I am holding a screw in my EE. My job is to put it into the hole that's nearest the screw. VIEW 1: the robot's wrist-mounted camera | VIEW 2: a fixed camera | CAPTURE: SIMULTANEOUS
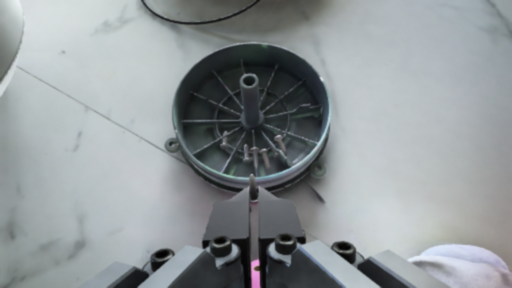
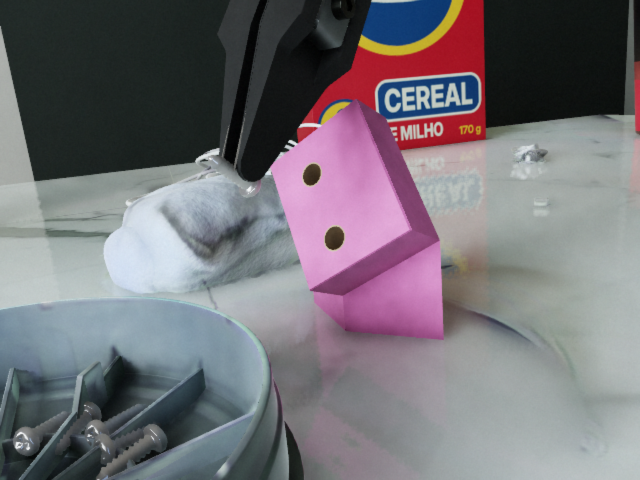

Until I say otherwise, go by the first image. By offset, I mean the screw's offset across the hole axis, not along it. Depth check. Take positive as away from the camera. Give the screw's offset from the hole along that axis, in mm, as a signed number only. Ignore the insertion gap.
-6
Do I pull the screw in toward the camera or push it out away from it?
Push it out away from the camera, 6 mm.
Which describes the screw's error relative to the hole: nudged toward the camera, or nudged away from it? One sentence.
It's nudged toward the camera.
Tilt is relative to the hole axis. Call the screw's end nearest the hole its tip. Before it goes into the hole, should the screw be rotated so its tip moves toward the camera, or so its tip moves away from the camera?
It should be rotated so its tip moves toward the camera.
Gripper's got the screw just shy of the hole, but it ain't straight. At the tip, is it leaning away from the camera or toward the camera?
Away
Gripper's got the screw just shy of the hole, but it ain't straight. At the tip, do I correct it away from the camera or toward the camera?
Toward
